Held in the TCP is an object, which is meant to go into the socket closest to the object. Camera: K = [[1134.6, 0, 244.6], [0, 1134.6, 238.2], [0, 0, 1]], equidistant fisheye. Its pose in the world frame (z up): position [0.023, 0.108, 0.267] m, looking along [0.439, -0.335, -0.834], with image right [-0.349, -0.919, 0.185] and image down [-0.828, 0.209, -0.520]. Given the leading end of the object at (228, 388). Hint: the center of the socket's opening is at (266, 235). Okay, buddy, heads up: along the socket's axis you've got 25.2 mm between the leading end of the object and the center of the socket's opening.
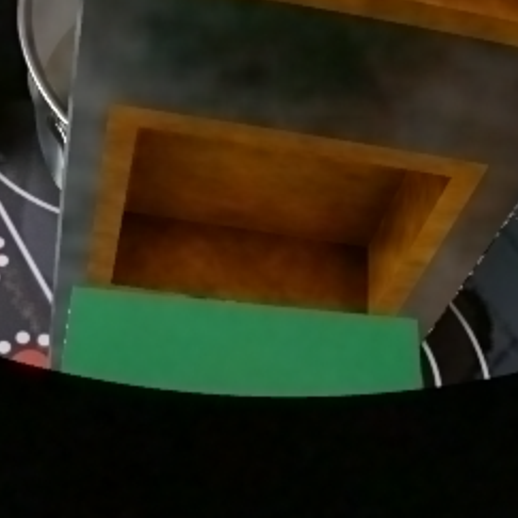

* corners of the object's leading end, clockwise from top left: (72, 285), (417, 318), (350, 466), (74, 442)
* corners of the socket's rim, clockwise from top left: (137, 126), (451, 176), (368, 320), (110, 283)
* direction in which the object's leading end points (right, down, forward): [0.03, -0.79, 0.61]
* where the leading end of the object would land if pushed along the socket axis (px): (240, 215)
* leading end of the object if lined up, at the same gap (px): (257, 404)
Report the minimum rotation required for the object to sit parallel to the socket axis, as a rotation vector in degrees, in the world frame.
[-2, -5, 0]
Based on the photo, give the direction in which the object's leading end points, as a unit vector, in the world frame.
[0.91, -0.40, -0.09]
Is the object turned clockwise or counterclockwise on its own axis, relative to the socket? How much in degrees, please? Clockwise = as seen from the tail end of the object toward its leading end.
counterclockwise, 4°
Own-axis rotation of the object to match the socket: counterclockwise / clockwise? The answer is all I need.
clockwise
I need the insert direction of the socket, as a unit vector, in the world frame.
[0.91, -0.41, 0.00]
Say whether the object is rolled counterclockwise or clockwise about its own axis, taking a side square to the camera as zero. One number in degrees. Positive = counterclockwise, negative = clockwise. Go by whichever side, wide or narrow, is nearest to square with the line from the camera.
-5
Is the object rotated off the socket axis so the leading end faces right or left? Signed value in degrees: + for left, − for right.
1
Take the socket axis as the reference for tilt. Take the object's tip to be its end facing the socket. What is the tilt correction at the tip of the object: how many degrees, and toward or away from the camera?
5° toward the camera
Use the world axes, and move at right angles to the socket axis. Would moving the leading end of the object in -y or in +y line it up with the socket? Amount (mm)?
-y, 4.0 mm
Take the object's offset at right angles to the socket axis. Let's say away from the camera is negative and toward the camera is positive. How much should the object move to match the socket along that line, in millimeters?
-4.3 mm
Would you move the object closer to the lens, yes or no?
No
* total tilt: 5°
